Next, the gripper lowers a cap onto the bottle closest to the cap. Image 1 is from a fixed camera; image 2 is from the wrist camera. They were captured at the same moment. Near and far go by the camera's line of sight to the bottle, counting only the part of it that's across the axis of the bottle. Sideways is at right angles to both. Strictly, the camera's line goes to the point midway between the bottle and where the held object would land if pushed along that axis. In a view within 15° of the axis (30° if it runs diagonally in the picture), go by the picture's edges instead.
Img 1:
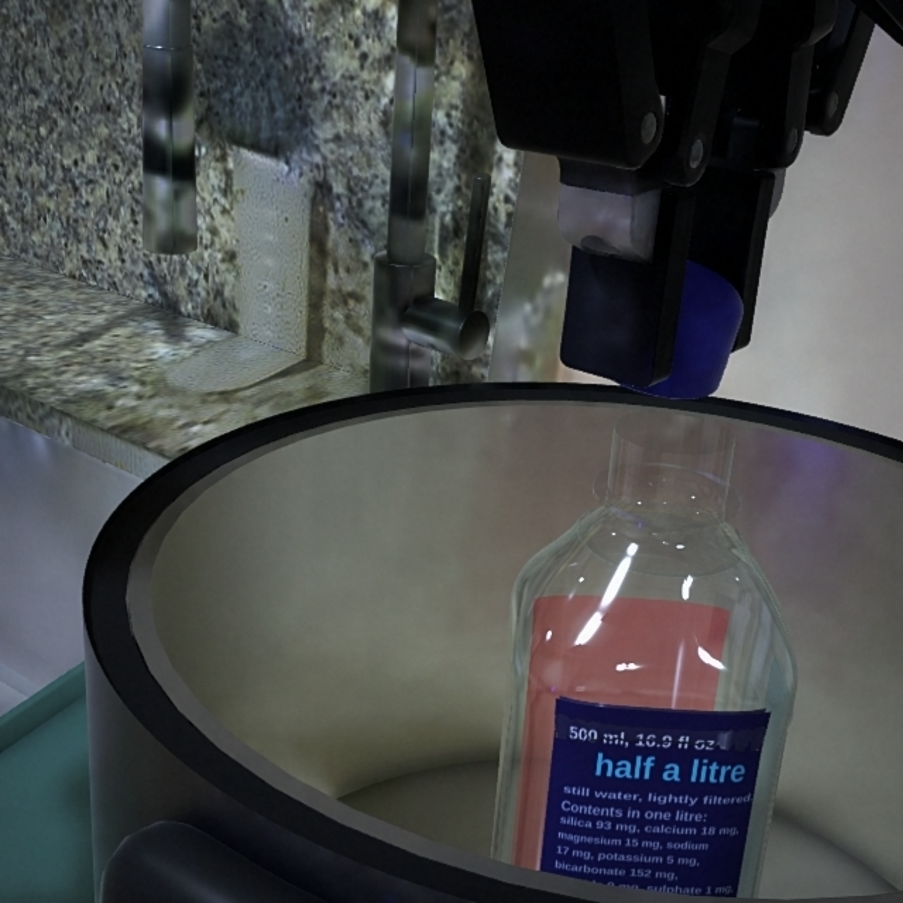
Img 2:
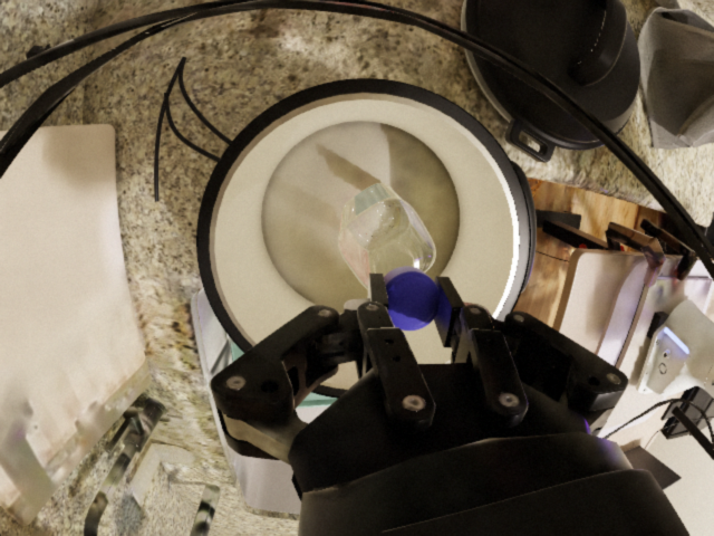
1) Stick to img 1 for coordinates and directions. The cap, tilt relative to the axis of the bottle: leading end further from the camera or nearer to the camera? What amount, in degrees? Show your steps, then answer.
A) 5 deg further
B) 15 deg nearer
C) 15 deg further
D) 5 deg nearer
If it were straight, the cap would be seen about 72° from end-on
It's seen about 67° from end-on
Its rear end leans 72 - 67 = 5° nearer to the camera, so its leading end points further from the camera
Final answer: A

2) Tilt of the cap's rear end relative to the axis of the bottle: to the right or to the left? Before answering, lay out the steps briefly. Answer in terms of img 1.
Leading end at [646, 363]
10 mm back along its center line: [660, 319]
If it were straight, that would be at [651, 316]
The difference has a component of 9.2 px to the right
At about 4.94 px/mm, that's 9.2 / 4.94 = 1.9 mm
Its rear end leans asin(1.9 / 10) = 11° that way, so its leading end points to the left
Final answer: right

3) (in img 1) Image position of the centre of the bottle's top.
[674, 431]

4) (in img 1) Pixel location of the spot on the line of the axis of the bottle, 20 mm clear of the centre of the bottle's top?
[686, 341]

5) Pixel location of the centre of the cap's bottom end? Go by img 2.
[405, 294]

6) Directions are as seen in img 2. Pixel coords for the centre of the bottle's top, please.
[397, 273]

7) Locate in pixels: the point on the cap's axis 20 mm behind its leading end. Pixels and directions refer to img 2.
[412, 303]

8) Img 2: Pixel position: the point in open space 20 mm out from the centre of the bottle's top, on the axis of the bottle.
[402, 287]

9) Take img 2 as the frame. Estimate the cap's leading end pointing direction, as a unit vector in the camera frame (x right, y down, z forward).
[-0.02, -0.15, 0.99]

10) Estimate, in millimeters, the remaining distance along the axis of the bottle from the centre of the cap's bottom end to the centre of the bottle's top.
14.4 mm

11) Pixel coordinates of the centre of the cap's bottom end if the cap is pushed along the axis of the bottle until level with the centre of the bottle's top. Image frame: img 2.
[401, 284]

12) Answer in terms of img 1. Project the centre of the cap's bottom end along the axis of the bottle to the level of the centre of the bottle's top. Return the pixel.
[638, 427]

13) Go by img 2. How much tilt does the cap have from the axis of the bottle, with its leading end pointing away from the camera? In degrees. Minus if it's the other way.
11
